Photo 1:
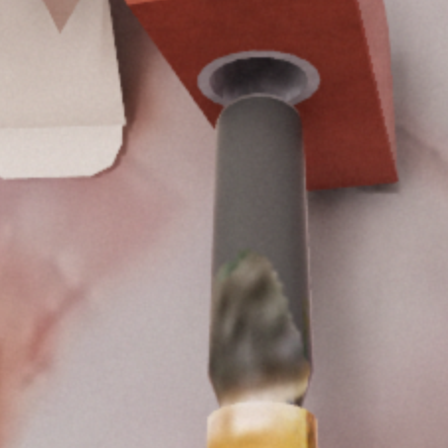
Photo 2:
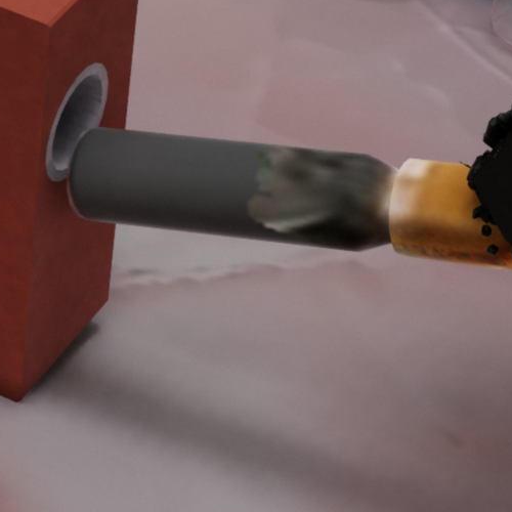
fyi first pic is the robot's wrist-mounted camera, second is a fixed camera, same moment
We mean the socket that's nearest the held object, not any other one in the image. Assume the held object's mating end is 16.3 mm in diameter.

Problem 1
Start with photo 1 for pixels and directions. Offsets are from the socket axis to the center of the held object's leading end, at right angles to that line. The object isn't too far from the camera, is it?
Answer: Yes, it is.

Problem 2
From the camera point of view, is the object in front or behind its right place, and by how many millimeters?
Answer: Behind, 8.4 mm

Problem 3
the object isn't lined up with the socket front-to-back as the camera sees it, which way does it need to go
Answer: forward, toward the camera

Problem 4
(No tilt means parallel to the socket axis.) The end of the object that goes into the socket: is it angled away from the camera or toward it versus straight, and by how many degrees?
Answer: Away from the camera, 16°

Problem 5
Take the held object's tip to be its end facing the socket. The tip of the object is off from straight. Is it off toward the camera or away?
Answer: away
